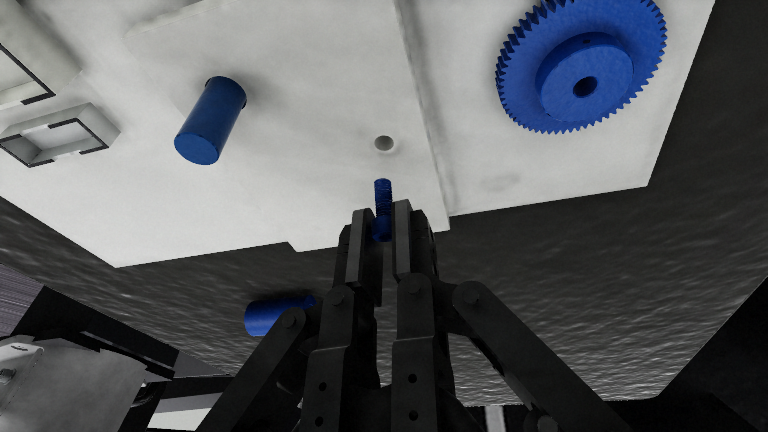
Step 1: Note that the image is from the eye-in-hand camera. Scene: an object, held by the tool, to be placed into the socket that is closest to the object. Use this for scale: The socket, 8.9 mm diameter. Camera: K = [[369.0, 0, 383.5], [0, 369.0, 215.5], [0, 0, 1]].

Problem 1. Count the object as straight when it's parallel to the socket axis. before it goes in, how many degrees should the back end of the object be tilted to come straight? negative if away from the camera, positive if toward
+16°

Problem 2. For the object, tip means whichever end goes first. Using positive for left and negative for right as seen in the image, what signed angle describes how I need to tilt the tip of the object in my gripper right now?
-6°

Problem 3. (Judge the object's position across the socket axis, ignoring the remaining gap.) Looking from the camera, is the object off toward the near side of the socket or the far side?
Far side
